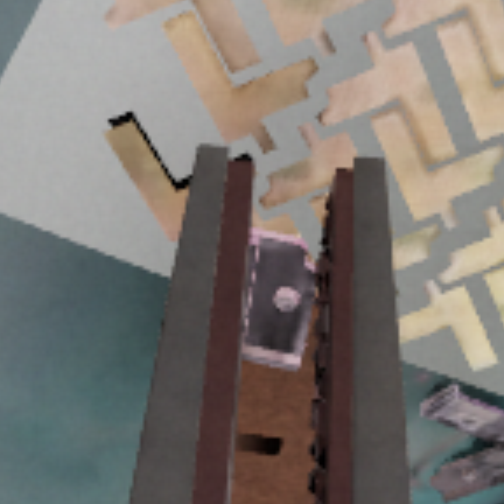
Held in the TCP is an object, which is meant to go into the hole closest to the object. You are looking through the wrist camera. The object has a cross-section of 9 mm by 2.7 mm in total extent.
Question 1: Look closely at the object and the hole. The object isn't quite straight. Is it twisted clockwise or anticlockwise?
clockwise
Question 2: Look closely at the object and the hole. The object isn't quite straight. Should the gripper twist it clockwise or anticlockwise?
anticlockwise
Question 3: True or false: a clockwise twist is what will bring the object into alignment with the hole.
False
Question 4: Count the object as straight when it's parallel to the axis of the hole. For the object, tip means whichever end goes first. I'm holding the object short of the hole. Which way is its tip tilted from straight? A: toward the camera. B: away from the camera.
B
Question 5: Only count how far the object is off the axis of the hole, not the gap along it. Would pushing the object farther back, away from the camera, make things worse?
Yes
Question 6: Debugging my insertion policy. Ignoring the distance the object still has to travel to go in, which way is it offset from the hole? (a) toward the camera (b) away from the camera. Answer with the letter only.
b
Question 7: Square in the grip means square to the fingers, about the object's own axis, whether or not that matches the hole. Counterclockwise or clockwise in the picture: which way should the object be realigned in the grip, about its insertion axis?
counterclockwise
